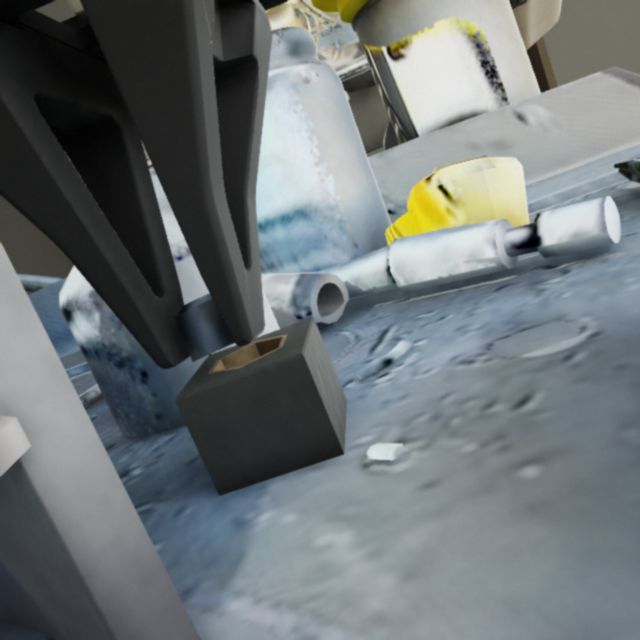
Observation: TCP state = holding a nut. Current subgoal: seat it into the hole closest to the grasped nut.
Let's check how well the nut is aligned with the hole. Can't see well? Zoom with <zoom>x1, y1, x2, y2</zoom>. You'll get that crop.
<zoom>140, 230, 340, 430</zoom>
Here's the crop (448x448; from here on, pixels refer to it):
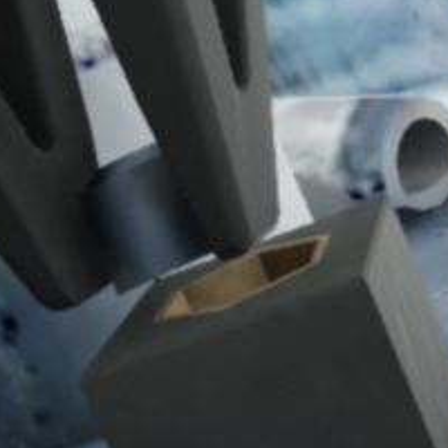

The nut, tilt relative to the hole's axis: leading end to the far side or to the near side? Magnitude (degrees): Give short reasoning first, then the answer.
If it were straight, the nut would be seen about 79° from end-on
It's seen about 90° from end-on
Its top leans 90 - 79 = 11° to the far side, so its leading end points to the near side
Answer: Near side, 11 degrees

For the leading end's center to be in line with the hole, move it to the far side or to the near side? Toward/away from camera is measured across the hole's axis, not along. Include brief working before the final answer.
Leading end at [193, 261], hole at [242, 277]
Gap along the axis ≈ 3.1 mm
Pushed straight in, it lands at [205, 288]
Its miss has a component of 4.8 px to the far side
Scale that way ≈ 2.0 px/mm
Offset = 4.8 / 2.0 = 2.4 mm
Answer: Near side

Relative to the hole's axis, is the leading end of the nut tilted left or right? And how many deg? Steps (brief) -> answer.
Leading end at [193, 261]
10 mm back along its center line: [152, 173]
If it were straight, that would be at [154, 173]
The difference has a component of 2.5 px left
At about 9.82 px/mm, that's 2.5 / 9.82 = 0.3 mm
Its top leans asin(0.3 / 10) = 2° that way, so its leading end points right
Answer: Right, 2 degrees

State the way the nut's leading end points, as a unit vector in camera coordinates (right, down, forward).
[0.42, 0.91, 0.02]

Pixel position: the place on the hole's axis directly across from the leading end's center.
[231, 249]
